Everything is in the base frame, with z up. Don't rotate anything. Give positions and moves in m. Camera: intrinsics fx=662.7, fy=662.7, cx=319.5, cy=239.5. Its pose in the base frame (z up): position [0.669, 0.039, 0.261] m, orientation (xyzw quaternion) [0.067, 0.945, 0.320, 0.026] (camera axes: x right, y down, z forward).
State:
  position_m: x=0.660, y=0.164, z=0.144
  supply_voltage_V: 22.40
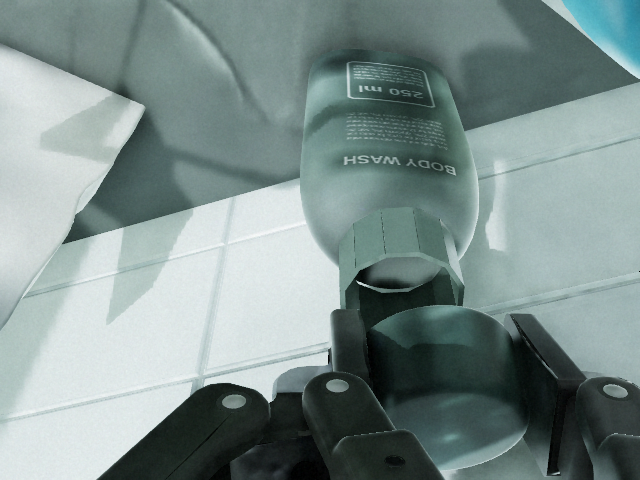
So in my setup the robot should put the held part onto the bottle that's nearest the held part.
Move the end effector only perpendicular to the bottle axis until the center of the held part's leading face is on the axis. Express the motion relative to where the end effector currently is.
x=0.006, y=-0.003, z=0.000
